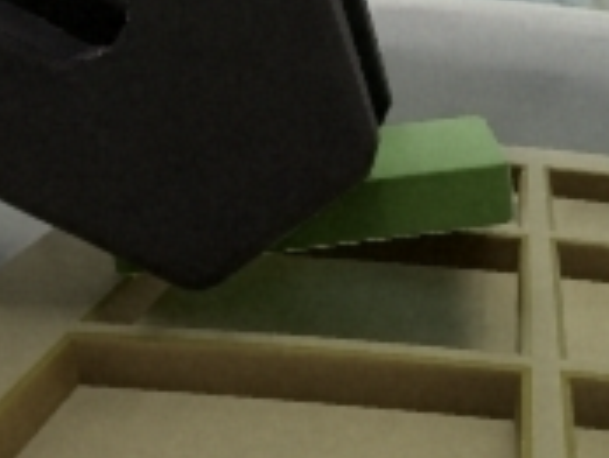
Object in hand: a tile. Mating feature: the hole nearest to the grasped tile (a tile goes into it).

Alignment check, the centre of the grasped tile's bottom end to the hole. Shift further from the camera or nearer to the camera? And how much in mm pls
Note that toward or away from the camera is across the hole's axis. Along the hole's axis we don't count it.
Nearer, 3.3 mm
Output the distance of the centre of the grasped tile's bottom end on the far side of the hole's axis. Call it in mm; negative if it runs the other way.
+3.3
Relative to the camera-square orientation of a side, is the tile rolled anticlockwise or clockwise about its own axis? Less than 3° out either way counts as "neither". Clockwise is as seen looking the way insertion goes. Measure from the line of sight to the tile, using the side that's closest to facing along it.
Clockwise
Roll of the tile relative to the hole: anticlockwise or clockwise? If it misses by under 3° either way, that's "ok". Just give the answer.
Anticlockwise
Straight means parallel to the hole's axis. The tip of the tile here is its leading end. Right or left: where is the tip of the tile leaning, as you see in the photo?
right
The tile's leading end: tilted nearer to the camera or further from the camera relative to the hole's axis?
Nearer
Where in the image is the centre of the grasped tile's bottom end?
(323, 209)
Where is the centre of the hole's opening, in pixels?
(333, 268)
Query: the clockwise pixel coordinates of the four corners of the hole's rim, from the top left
(89, 319), (199, 213), (522, 235), (522, 352)
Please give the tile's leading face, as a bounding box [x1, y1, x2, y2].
[111, 161, 517, 279]
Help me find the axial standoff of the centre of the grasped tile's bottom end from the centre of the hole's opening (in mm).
3.3 mm
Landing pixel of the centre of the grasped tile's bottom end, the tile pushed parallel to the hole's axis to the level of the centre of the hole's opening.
(322, 255)
